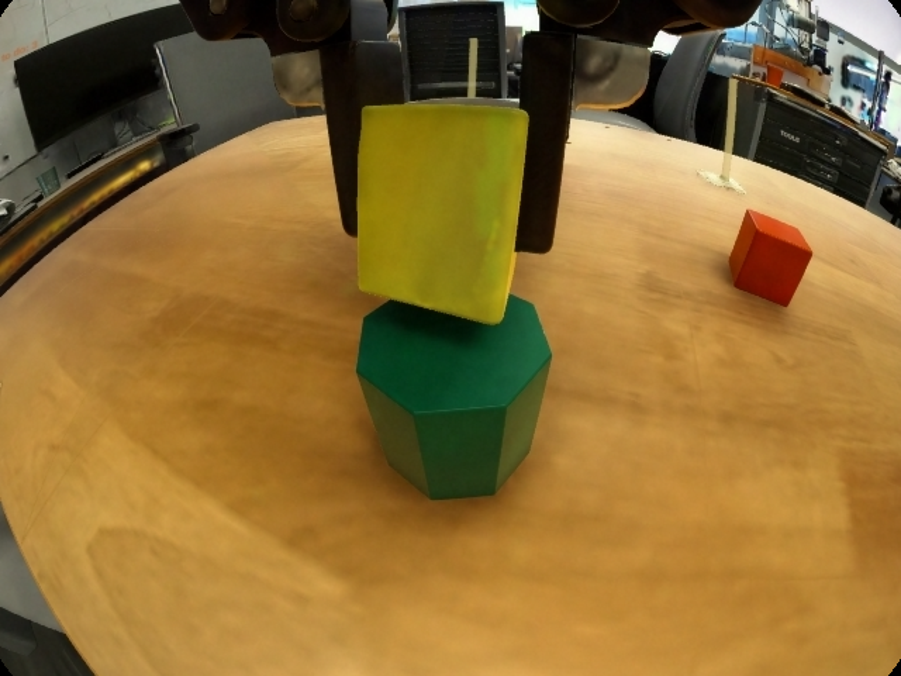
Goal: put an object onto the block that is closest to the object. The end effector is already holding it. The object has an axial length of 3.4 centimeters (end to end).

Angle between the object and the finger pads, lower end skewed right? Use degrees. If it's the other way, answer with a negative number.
-2

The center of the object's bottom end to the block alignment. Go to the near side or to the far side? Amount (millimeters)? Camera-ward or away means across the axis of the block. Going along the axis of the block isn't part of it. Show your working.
Lower end at (442, 281), block at (451, 333)
Gap along the axis ≈ 6.2 mm
Pushed straight on, it lands at (443, 304)
Its miss has a component of 29.5 px to the far side
Scale that way ≈ 3.13 px/mm
Offset = 29.5 / 3.13 = 9.4 mm
Answer: near side, 9.4 mm

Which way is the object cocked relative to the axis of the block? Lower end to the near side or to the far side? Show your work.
If it were straight, the object would be seen about 55° from end-on
It's seen about 69° from end-on
Its back end leans 69 - 55 = 14° to the far side, so its lower end points to the near side
Answer: near side

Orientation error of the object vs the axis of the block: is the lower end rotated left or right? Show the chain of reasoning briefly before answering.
Lower end at (442, 281)
30 mm back along its center line: (451, 132)
If it were straight, that would be at (433, 136)
The difference has a component of 19.5 px right
At about 5.73 px/mm, that's 19.5 / 5.73 = 3.4 mm
Its back end leans asin(3.4 / 30) = 7° that way, so its lower end points left
Answer: left
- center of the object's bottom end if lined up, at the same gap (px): (450, 309)
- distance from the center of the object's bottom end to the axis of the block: 9.5 mm
